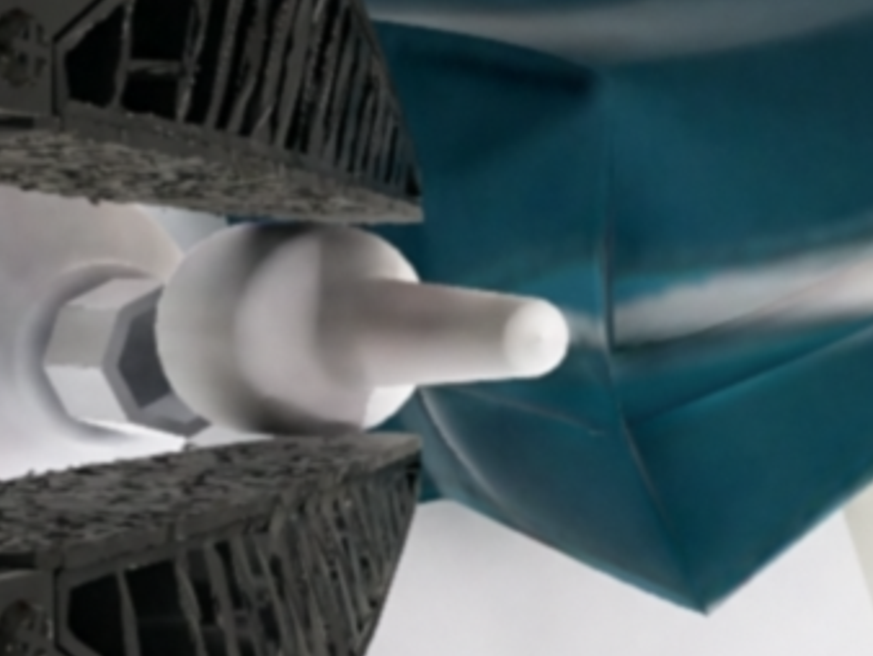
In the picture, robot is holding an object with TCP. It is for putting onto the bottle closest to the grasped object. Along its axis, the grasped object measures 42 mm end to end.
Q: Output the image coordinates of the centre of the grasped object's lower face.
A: (254,328)

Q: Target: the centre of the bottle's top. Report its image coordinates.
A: (181,359)

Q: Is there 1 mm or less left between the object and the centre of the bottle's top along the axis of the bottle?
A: No

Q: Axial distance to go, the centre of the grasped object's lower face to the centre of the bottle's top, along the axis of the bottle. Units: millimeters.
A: 7.6 mm

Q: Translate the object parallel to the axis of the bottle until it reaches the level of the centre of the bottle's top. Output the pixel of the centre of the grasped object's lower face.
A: (211,326)

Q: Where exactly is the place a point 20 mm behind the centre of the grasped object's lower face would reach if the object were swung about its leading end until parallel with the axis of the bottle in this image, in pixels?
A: (377,333)

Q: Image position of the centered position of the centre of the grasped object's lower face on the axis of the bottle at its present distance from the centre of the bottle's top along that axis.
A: (223,362)

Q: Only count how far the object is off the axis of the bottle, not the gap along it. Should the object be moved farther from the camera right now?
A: No

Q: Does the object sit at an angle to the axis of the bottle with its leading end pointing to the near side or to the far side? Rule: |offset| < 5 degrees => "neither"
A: neither

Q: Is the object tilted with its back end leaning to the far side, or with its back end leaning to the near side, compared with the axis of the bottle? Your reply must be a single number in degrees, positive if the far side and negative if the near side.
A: 0.7

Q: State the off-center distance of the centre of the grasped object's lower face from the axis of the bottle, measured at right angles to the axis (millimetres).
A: 4.2
